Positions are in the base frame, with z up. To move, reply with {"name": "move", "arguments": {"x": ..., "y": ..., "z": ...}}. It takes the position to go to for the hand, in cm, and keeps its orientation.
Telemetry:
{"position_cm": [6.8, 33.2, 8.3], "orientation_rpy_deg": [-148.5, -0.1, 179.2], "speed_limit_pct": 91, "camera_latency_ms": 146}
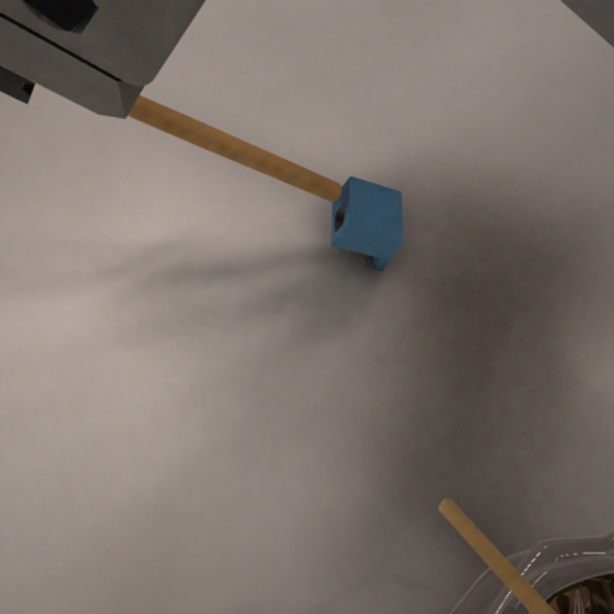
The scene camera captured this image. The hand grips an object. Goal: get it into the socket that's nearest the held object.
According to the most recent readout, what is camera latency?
146 ms

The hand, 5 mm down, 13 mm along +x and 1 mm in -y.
{"name": "move", "arguments": {"x": 8.1, "y": 33.1, "z": 7.8}}
